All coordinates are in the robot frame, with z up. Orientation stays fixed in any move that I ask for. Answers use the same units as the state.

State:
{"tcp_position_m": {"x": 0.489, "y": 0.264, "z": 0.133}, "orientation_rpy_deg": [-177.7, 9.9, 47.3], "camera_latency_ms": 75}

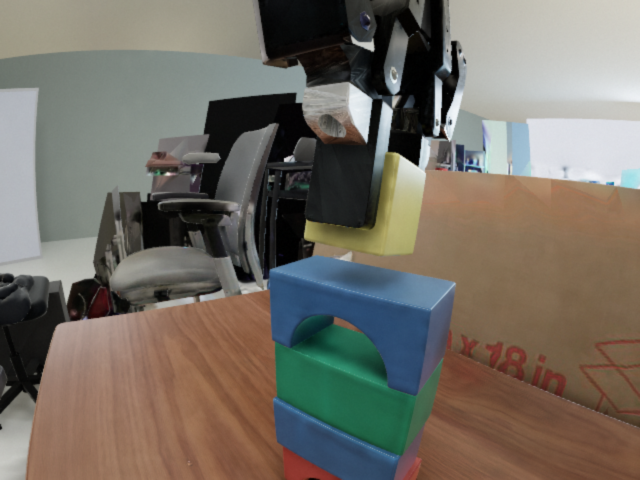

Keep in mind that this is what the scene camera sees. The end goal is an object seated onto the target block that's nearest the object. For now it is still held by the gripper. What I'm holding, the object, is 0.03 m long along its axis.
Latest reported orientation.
[-177.7, 9.9, 47.3]
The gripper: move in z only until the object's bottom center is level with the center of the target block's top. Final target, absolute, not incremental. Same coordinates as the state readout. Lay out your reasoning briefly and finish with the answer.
Now at {"x": 0.489, "y": 0.264, "z": 0.133}
Move by {"x": 0.000, "y": 0.000, "z": -0.010}
x: 0.489 + 0.000 = 0.489
y: 0.264 + 0.000 = 0.264
z: 0.133 - 0.010 = 0.123
Answer: {"x": 0.489, "y": 0.264, "z": 0.123}
